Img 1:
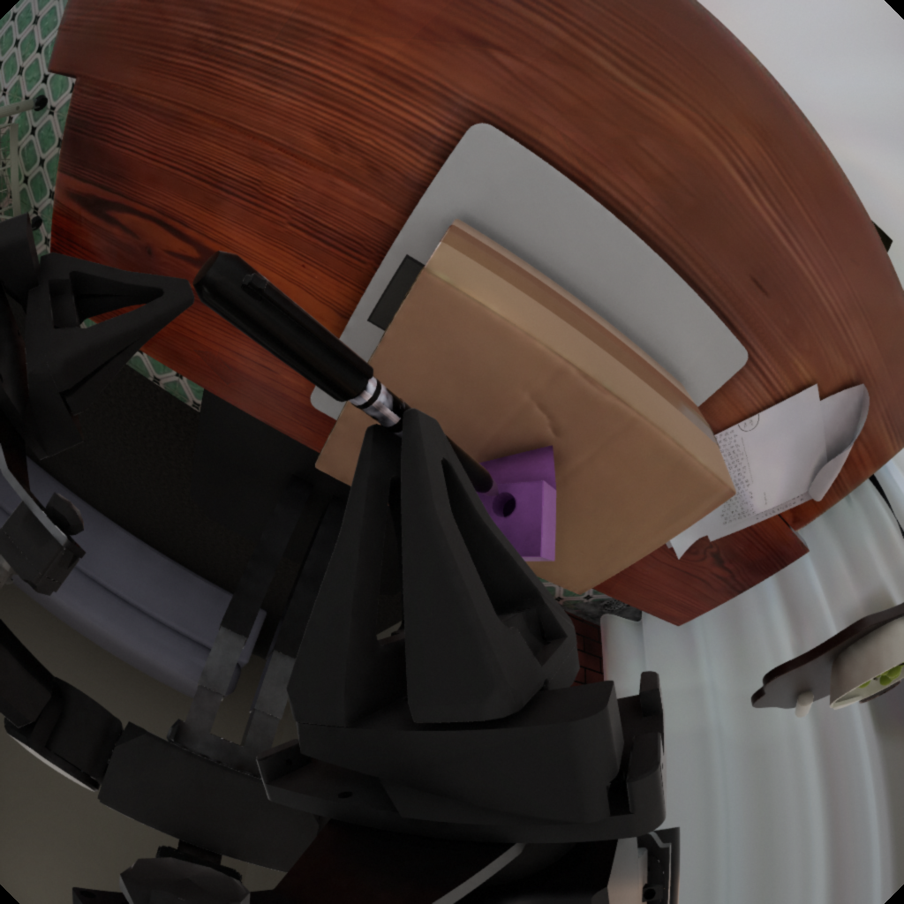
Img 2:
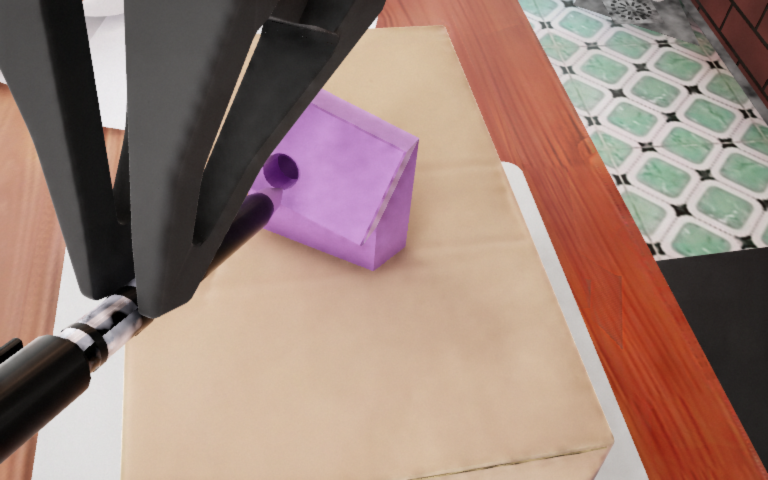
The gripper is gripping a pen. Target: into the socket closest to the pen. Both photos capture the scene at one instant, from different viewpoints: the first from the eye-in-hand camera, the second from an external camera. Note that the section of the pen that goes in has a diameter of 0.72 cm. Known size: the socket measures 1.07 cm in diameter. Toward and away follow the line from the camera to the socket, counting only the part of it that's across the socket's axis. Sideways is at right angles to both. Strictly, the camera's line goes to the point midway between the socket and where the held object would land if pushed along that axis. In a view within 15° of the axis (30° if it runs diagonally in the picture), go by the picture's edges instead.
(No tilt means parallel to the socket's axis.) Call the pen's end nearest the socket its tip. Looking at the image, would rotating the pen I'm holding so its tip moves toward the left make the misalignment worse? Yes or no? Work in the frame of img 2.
No
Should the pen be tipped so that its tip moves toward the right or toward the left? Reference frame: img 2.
Its tip should move toward the left.
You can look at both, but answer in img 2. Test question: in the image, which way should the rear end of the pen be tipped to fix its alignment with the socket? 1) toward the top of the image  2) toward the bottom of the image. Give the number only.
1
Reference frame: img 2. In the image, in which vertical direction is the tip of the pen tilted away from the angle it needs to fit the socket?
Up
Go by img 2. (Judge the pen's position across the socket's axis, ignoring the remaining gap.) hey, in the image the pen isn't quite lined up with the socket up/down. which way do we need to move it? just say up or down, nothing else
up
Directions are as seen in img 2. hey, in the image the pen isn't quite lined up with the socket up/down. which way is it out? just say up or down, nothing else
down
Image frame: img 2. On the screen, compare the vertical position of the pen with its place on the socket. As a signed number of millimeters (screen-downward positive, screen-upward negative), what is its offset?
+5 mm
